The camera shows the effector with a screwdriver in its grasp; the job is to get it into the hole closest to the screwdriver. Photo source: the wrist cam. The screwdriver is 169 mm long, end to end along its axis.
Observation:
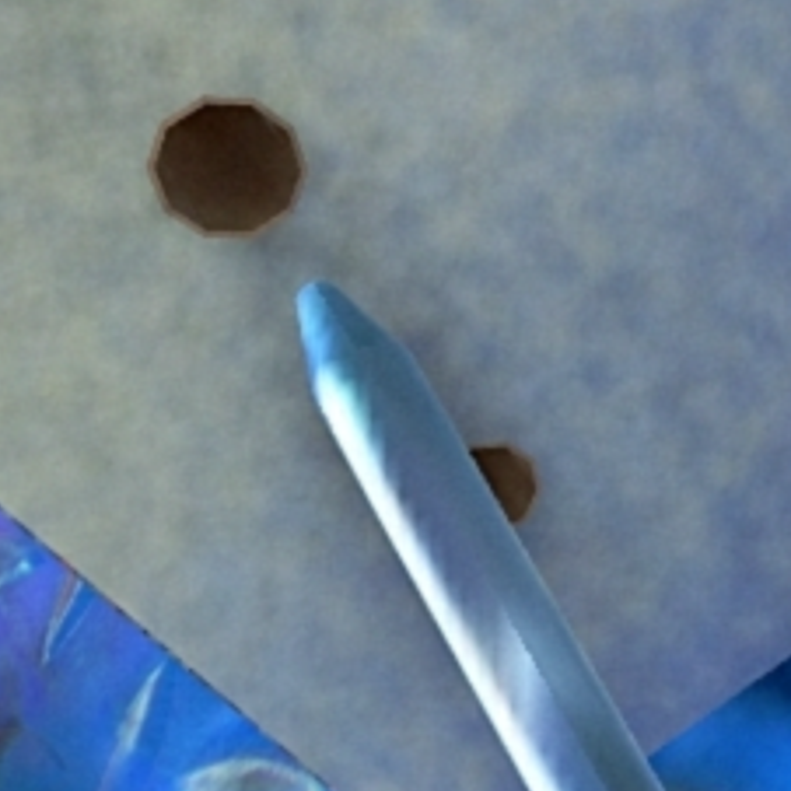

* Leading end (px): (316, 295)
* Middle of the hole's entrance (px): (229, 169)
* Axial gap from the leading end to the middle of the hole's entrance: 1.2 mm
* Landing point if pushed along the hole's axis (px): (310, 286)
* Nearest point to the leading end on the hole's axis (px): (235, 178)
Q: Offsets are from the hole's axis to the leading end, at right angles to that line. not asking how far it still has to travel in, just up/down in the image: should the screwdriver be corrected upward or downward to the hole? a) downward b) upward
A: b
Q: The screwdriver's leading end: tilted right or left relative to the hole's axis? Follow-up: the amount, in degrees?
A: Left, 1.9 deg
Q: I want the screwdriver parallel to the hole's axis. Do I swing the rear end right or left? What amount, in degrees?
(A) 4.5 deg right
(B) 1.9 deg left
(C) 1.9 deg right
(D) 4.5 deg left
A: B
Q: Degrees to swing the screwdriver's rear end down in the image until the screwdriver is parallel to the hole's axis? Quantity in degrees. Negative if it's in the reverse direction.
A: -22.0
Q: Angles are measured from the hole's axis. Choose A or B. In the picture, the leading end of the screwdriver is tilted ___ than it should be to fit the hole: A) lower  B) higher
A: B
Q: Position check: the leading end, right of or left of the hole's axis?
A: Right
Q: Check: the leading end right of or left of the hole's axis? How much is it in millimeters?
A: Right, 1.8 mm
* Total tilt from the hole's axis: 22.1 deg
